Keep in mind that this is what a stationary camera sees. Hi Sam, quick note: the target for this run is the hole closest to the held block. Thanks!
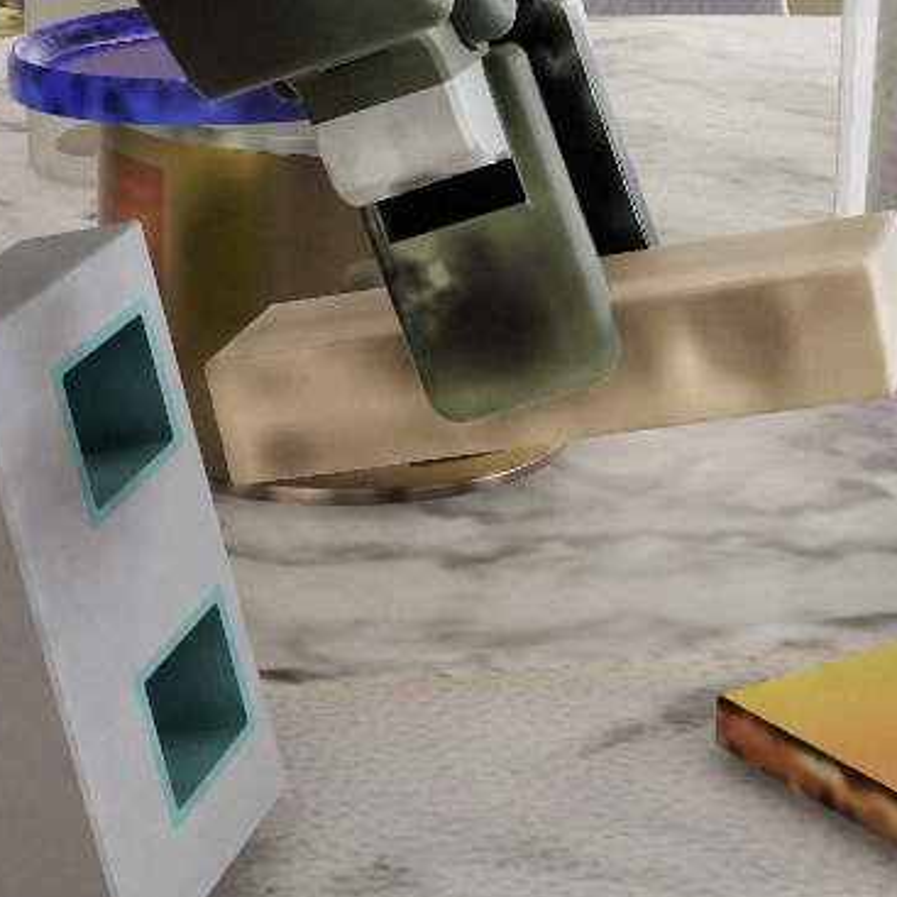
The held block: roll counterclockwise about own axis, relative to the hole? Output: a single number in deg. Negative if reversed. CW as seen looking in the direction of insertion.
0
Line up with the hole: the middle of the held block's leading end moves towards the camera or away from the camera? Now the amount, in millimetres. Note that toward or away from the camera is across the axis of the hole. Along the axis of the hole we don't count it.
away, 3 mm
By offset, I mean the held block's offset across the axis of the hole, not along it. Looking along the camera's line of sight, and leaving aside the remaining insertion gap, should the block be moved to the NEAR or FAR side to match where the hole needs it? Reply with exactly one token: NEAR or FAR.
FAR
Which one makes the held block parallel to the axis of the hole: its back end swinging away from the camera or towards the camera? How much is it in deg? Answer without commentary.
0 degrees
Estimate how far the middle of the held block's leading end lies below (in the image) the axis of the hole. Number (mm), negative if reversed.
+1
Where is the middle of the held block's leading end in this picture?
(250, 393)
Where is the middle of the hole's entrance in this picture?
(119, 409)
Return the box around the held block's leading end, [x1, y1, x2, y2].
[200, 303, 296, 487]
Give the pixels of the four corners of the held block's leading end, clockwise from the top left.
(200, 363), (269, 303), (296, 420), (230, 487)
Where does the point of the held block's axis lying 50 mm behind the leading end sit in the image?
(669, 333)
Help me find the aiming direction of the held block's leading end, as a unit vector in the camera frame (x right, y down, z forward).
[-0.94, 0.14, 0.31]
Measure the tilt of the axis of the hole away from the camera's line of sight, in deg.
66 degrees
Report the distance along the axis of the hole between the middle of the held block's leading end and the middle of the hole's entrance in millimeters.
18 mm
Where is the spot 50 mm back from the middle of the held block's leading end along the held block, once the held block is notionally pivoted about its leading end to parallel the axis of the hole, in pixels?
(667, 325)
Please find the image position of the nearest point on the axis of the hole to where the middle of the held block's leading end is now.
(258, 386)
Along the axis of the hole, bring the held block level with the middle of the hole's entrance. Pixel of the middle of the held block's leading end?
(110, 415)
